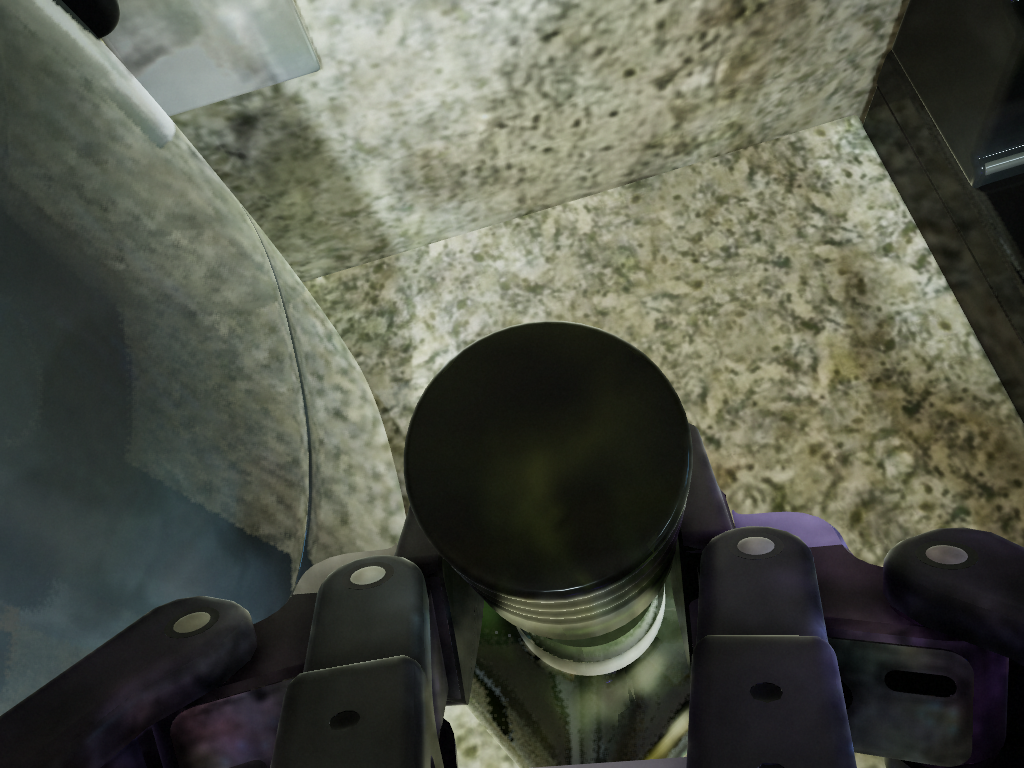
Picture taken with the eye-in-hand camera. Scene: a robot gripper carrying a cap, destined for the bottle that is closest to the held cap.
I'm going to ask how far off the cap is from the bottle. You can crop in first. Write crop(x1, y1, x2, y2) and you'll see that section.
crop(420, 320, 800, 700)
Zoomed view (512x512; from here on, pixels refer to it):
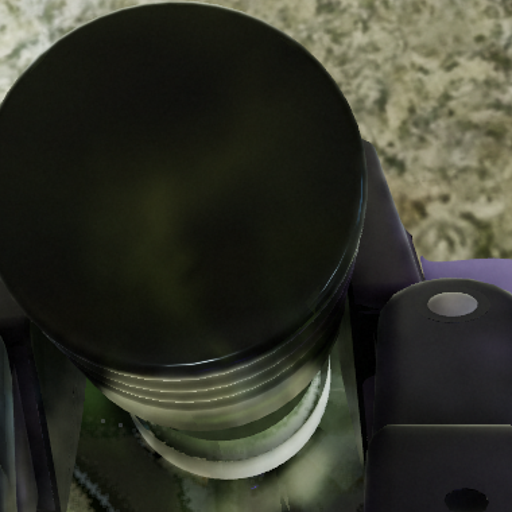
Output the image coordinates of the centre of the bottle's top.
[218, 336]
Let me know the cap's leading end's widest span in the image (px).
291 px
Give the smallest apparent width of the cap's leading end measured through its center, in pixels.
286 px
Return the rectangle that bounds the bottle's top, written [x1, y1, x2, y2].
[116, 237, 321, 441]
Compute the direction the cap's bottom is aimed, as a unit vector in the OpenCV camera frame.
[0.12, 0.36, 0.93]
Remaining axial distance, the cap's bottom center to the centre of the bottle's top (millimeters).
Can't tell exactly when looking along the axis: roughly 37 to 55 mm. A side view would help.
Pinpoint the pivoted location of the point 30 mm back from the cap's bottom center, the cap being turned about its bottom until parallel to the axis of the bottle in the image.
[179, 194]
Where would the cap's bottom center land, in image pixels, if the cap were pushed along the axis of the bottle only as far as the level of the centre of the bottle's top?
[215, 352]
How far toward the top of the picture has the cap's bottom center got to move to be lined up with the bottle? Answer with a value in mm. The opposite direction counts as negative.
2.1
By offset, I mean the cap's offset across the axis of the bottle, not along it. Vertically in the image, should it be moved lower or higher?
Higher
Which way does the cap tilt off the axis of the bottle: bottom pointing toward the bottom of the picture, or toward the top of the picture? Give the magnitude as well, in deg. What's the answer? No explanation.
Up, 1°
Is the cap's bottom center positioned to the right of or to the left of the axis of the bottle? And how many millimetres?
Left, 0.4 mm
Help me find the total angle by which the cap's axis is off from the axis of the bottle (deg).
1°
